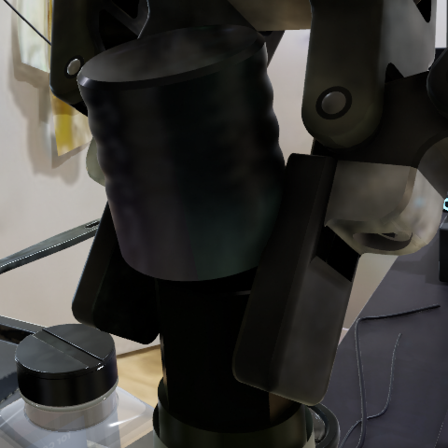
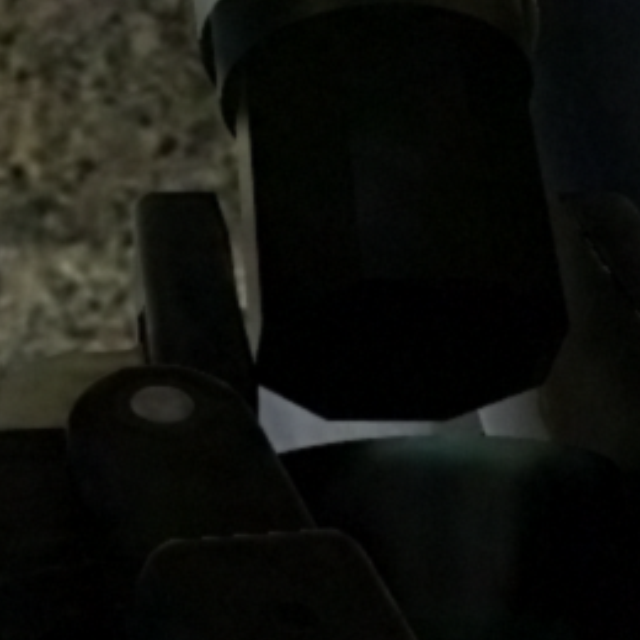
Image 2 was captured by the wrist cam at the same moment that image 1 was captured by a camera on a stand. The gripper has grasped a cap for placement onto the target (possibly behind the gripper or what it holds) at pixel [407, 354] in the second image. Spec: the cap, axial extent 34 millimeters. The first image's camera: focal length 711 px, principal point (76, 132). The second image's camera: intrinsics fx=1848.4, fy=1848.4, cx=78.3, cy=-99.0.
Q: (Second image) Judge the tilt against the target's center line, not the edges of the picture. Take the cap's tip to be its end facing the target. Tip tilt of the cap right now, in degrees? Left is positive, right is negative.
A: -2°
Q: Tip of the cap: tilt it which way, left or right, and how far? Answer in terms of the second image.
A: 2° to the left
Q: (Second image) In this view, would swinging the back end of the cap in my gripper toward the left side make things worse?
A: Yes
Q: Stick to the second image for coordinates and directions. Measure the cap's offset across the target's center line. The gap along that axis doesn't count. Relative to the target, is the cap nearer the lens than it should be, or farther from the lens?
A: Farther
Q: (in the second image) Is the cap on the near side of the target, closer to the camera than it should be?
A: No
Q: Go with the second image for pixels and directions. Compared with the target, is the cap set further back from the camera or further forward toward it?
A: Further back
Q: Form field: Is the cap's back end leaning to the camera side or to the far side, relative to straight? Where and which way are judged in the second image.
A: The back end leans 11° to the far side.
